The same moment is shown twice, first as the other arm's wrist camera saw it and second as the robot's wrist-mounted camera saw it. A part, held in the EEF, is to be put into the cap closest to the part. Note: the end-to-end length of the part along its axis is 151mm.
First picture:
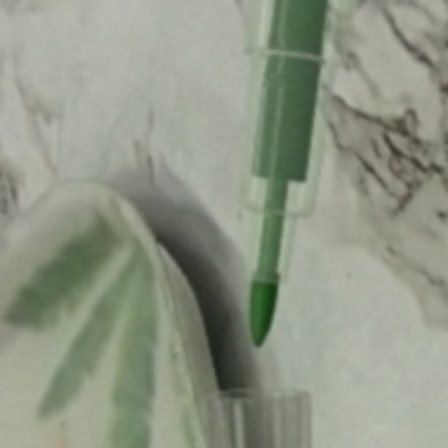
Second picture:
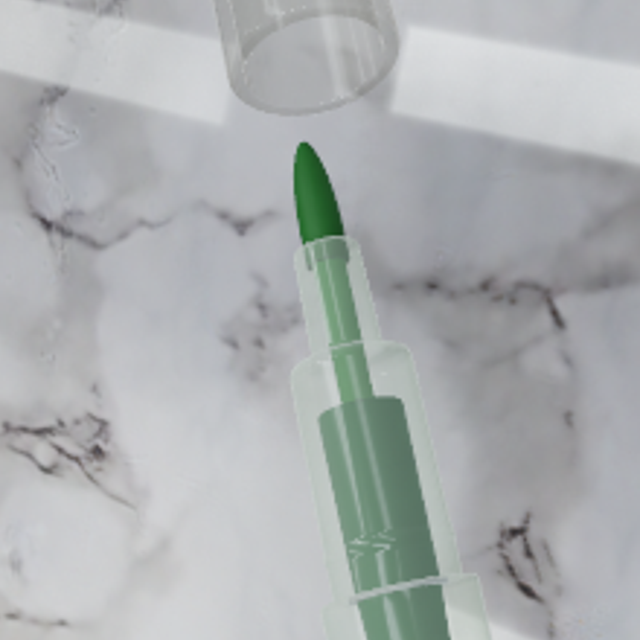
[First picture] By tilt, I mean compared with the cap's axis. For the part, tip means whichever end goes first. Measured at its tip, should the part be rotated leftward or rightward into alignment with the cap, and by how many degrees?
Rightward, 9°

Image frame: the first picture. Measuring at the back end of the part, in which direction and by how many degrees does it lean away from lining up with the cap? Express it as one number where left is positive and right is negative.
-9°

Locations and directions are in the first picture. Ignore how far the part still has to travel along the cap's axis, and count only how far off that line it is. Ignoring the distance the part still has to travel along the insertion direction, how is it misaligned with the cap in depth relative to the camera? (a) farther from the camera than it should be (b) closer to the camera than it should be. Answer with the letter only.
b

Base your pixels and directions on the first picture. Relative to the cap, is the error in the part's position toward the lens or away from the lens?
Toward the lens
